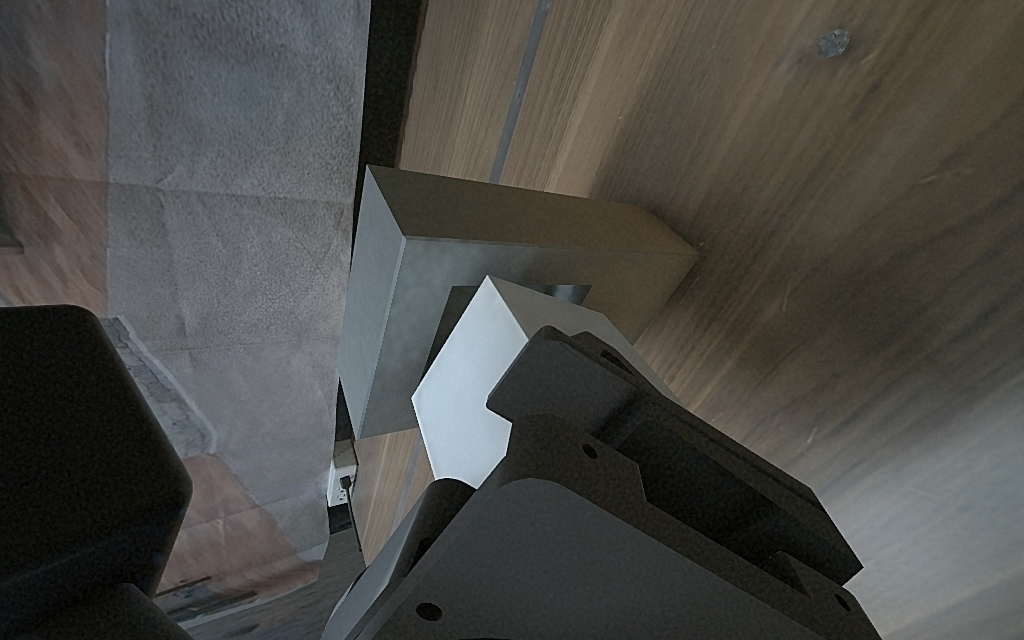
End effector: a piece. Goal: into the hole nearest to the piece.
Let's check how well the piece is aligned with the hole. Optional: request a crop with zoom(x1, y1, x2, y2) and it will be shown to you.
zoom(350, 150, 680, 480)
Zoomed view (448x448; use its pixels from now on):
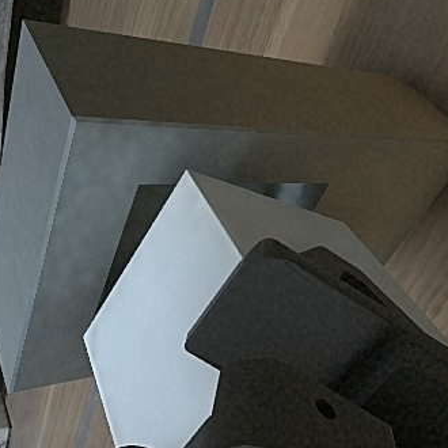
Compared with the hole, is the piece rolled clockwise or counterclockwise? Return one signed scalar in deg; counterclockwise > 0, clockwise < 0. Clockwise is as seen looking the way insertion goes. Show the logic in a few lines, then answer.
Across its leading end, its midline runs from x=170, y=345 to x=274, y=198
Matched to the hole, that would run from x=190, y=345 to x=253, y=194
So it's rolled about 14° clockwise
Answer: -14
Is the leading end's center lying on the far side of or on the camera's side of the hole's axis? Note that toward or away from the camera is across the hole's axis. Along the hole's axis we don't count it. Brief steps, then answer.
Leading end at x=219, y=277, hole at x=207, y=263
Gap along the axis ≈ 10.6 mm
Pushed straight in, it lands at x=204, y=253
Its miss has a component of 9.6 px towards the camera
Scale that way ≈ 1.7 px/mm
Offset = 9.6 / 1.7 = 5.6 mm
Answer: camera's side
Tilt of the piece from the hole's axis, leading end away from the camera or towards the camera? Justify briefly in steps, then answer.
Leading end at x=219, y=277
10 mm back along its center line: x=231, y=299
If it were straight, that would be at x=233, y=300
The difference has a component of 2.1 px towards the camera
At about 1.62 px/mm, that's 2.1 / 1.62 = 1.3 mm
Its rear end leans asin(1.3 / 10) = 7° that way, so its leading end points away from the camera
Answer: away
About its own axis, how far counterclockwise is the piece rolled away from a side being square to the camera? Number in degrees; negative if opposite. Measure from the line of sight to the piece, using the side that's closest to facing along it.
36
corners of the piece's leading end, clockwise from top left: x=186, y=168, x=344, y=222, x=241, y=352, x=82, y=336
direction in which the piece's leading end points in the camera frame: [-0.38, -0.62, 0.69]
